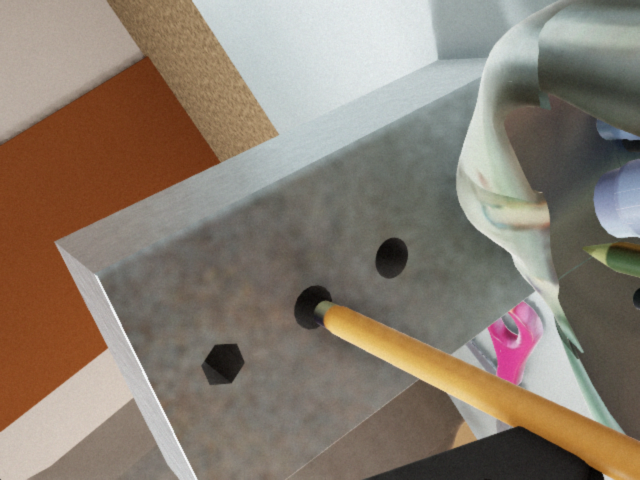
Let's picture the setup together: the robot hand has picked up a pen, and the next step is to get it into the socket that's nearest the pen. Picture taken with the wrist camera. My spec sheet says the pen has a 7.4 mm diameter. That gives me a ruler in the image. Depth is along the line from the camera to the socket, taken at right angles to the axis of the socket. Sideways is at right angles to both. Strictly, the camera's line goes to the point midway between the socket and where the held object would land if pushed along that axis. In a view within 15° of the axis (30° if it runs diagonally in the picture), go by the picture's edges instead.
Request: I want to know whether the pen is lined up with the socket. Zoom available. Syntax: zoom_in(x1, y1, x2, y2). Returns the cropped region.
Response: zoom_in(250, 250, 390, 390)
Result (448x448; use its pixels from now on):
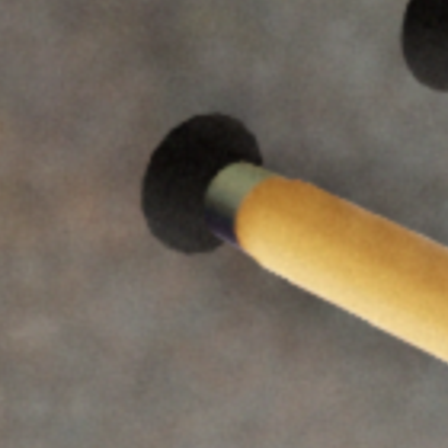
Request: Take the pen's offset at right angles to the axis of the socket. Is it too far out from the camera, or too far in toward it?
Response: Too far out from the camera, 2.3 mm.
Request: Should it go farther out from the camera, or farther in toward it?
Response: Farther in toward the camera, 2.3 mm.
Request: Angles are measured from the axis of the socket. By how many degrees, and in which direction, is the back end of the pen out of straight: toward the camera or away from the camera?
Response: 3.2°, away from the camera
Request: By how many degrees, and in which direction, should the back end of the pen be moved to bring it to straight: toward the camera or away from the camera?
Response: 3.2°, toward the camera
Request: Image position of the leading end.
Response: [227, 196]
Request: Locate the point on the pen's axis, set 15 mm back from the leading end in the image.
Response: [342, 252]
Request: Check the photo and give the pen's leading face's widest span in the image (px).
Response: 79
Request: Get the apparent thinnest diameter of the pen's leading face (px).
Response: 59
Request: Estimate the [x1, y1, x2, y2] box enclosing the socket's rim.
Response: [141, 112, 262, 255]
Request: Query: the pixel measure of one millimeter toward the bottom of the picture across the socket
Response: 12.2
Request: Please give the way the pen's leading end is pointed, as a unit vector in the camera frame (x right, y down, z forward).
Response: [-0.59, -0.21, 0.78]
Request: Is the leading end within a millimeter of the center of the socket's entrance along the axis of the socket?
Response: yes
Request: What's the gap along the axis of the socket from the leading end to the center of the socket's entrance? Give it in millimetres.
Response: 0.6 mm
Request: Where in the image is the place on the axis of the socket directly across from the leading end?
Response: [207, 186]
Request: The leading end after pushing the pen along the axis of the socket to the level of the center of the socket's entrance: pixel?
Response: [222, 194]
